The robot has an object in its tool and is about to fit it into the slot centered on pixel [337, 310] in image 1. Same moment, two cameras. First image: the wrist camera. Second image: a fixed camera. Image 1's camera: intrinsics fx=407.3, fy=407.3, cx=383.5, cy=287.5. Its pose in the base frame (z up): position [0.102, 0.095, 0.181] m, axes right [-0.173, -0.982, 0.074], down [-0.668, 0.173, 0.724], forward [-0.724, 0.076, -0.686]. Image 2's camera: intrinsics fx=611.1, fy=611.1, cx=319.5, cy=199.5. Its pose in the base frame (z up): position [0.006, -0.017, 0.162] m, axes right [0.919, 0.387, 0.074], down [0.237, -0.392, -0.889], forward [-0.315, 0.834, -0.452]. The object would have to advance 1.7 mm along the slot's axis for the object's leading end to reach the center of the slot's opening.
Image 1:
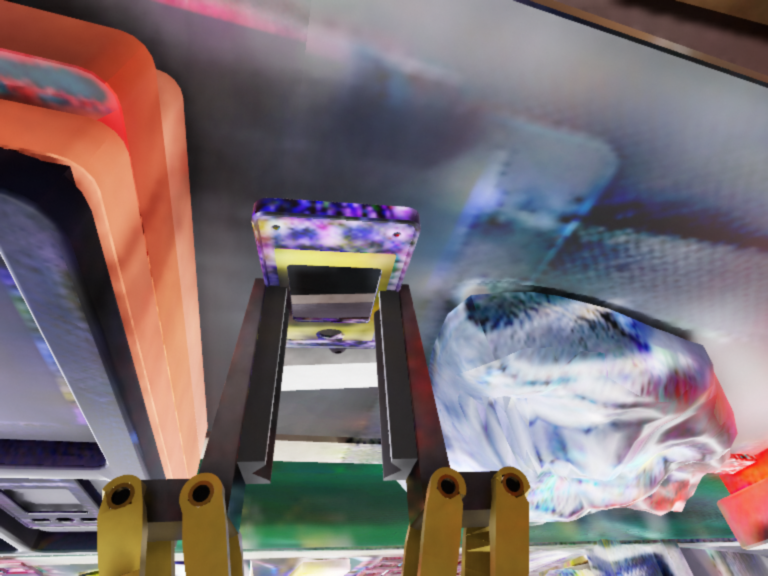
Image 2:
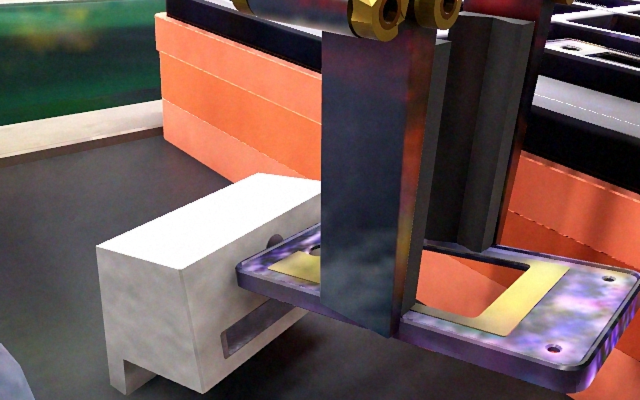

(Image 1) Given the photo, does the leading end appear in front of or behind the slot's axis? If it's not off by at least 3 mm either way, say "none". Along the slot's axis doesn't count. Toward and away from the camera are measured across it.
in front

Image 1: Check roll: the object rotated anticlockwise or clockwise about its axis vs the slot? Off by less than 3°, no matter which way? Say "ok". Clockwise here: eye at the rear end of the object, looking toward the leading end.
ok

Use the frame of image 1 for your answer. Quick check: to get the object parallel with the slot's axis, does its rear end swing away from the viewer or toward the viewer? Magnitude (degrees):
away, 2°

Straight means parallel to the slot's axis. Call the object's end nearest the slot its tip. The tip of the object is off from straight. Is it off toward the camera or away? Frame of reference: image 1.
away

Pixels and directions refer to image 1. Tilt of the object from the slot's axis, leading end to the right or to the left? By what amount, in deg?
left, 4°
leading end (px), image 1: [329, 342]
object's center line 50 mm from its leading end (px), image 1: [332, 295]
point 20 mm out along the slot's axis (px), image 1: [336, 291]
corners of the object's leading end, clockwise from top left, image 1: [281, 336], [376, 338], [376, 349], [280, 347]
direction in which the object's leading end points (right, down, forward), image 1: [-0.14, 0.50, 0.85]
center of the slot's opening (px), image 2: [282, 303]
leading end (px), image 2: [287, 246]
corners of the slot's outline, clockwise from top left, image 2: [225, 331], [326, 259], [329, 280], [229, 355]
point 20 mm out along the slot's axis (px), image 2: [330, 317]
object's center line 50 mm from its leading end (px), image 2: [416, 278]
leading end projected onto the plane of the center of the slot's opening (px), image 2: [283, 245]
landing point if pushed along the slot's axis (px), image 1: [329, 344]
